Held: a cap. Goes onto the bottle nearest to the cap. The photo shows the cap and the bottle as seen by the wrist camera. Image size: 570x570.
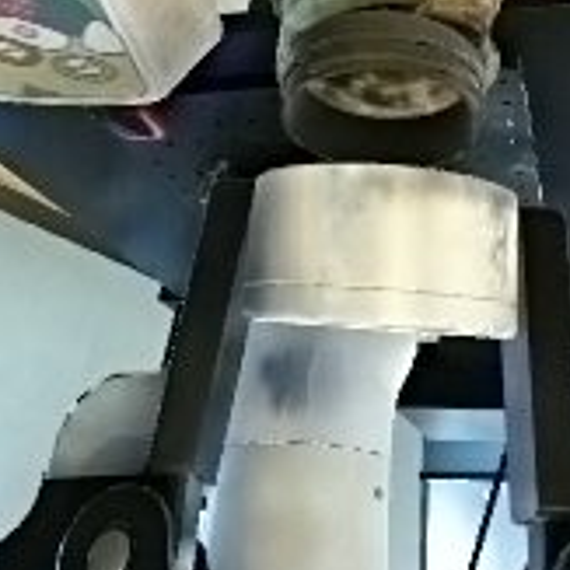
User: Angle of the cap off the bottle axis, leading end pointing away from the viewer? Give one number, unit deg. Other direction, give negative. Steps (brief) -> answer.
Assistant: If it were straight, the cap would be seen about 66° from end-on
It's seen about 80° from end-on
Its rear end leans 80 - 66 = 14° away from the viewer, so its leading end points toward the viewer
Answer: -14
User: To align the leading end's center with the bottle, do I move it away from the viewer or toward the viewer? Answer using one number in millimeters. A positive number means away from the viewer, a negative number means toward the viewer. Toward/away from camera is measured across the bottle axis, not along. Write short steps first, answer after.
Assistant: Leading end at (385, 192), bottle at (380, 125)
Gap along the axis ≈ 10.1 mm
Pushed straight on, it lands at (389, 135)
Its miss has a component of 9.1 px away from the viewer
Scale that way ≈ 2.99 px/mm
Offset = 9.1 / 2.99 = 3.0 mm
Answer: -3.0
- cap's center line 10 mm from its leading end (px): (381, 261)
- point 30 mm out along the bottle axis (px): (366, 324)
